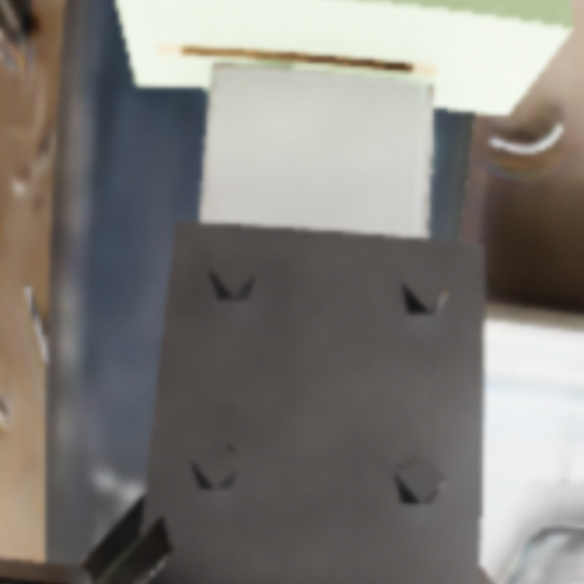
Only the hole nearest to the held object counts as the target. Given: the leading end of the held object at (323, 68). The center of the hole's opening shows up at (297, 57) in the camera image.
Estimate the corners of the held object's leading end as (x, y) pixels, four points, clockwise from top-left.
(211, 61), (434, 76), (432, 78), (212, 64)

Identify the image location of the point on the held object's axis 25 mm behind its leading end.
(316, 202)

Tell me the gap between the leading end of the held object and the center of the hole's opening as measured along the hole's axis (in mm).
1 mm

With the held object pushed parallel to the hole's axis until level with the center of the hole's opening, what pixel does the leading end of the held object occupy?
(323, 63)

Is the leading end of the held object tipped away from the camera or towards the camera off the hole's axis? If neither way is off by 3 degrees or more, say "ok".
Towards

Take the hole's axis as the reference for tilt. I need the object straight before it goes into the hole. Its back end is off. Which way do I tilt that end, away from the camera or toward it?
Toward the camera.

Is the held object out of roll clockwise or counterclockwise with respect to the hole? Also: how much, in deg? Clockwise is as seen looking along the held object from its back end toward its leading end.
Counterclockwise, 3 degrees

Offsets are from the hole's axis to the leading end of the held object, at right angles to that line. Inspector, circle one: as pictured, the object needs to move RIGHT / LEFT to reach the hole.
Left

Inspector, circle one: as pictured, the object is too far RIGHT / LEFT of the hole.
Right
